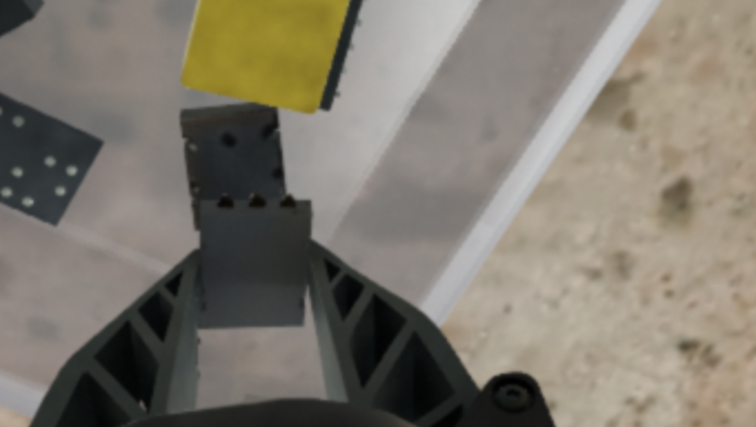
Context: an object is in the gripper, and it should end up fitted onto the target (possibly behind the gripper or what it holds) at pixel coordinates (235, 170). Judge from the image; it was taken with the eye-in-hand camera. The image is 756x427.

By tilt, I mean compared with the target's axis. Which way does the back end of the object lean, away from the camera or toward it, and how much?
Away from the camera, 7 degrees.
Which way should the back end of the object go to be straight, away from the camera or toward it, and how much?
Toward the camera, 7 degrees.
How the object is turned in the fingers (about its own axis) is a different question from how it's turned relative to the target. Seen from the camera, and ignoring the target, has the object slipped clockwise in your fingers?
Yes
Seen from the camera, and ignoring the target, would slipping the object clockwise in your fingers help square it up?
No
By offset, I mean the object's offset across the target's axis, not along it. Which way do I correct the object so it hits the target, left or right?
left
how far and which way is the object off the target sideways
3.5 mm right
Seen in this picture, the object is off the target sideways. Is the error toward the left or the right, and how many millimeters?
Toward the right, 3.5 mm
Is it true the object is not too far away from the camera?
No
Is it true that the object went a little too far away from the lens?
Yes
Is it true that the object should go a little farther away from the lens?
No
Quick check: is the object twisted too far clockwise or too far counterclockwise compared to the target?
clockwise
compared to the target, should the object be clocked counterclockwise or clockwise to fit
counterclockwise
